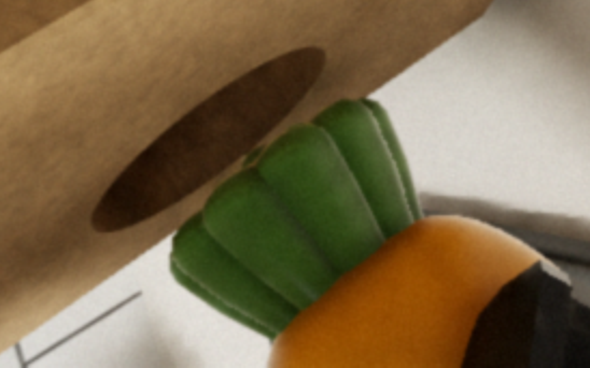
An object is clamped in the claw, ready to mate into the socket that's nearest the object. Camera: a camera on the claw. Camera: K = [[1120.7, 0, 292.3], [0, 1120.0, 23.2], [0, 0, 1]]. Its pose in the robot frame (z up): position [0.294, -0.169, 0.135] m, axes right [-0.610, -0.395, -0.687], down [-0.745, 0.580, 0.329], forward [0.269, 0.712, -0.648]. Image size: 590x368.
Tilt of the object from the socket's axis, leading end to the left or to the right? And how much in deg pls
left, 1°
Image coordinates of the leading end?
(250, 155)
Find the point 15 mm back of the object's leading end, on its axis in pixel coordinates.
(329, 256)
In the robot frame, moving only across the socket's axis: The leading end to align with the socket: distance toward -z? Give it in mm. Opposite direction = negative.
-5.5
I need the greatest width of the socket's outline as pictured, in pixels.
290 px
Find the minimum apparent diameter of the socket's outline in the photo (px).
68 px
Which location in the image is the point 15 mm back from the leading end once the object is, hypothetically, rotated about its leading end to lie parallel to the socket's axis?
(328, 257)
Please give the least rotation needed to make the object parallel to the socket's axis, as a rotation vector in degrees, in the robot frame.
[0, 1, 0]
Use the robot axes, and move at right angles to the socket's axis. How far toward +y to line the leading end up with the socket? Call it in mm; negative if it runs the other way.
-3.5
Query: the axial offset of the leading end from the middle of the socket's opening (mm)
2.7 mm
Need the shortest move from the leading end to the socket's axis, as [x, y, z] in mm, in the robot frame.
[0.0, -3.5, 5.5]
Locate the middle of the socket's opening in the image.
(212, 141)
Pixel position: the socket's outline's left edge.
(96, 231)
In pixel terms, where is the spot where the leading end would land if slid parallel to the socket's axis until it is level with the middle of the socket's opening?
(236, 138)
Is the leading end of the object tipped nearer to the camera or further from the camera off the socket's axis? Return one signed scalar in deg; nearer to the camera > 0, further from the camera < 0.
+1
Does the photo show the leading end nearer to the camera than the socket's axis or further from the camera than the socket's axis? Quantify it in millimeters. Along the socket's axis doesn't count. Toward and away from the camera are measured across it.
further, 6.1 mm
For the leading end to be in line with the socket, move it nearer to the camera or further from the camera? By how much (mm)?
nearer, 6.1 mm
